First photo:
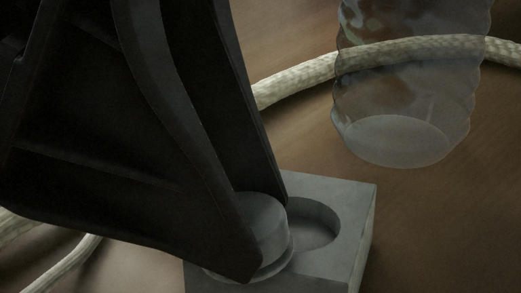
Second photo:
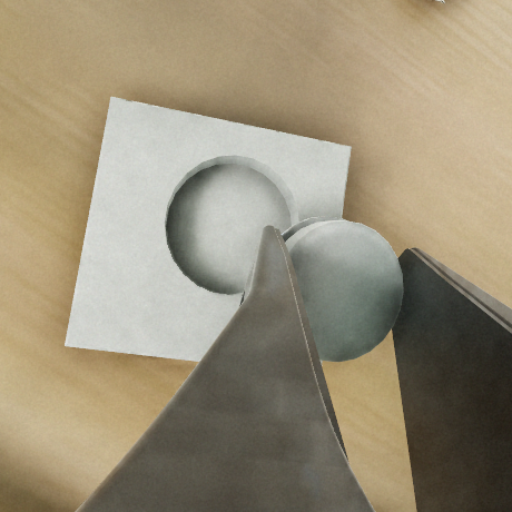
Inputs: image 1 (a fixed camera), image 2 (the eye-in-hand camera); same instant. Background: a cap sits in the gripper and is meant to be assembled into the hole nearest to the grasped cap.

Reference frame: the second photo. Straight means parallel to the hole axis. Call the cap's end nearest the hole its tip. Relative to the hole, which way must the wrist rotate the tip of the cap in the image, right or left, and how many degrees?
Right, 4 degrees
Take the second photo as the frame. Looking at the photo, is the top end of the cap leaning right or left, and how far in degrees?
Right, 4°
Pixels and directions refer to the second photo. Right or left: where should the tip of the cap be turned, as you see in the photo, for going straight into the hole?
right
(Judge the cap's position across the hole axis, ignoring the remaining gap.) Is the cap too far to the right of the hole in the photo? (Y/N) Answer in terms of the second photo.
Y
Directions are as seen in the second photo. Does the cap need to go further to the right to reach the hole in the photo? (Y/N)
N
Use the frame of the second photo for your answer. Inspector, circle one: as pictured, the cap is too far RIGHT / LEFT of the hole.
Right
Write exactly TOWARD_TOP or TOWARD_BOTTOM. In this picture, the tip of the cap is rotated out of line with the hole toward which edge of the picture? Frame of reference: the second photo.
TOWARD_TOP
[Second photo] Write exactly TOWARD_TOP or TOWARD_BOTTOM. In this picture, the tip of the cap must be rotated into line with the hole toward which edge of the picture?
TOWARD_BOTTOM
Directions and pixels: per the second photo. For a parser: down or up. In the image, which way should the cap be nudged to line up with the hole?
up
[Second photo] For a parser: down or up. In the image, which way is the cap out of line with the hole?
down
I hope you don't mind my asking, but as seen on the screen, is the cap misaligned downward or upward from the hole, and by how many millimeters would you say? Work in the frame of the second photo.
Downward, 13.5 mm
